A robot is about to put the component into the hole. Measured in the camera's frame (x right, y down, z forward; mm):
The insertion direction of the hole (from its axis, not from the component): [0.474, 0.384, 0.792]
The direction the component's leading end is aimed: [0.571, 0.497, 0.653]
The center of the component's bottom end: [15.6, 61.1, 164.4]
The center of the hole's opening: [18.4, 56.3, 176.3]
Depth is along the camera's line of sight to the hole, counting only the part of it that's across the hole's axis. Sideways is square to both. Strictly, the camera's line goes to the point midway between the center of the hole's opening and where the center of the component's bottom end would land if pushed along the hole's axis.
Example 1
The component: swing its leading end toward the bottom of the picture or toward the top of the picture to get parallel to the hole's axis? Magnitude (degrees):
Up, 7 degrees

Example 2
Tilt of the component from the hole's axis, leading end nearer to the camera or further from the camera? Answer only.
Nearer

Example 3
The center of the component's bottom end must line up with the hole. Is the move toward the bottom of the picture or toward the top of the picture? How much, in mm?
Up, 9 mm

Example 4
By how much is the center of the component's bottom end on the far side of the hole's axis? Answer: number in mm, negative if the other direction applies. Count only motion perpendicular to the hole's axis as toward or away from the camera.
-4
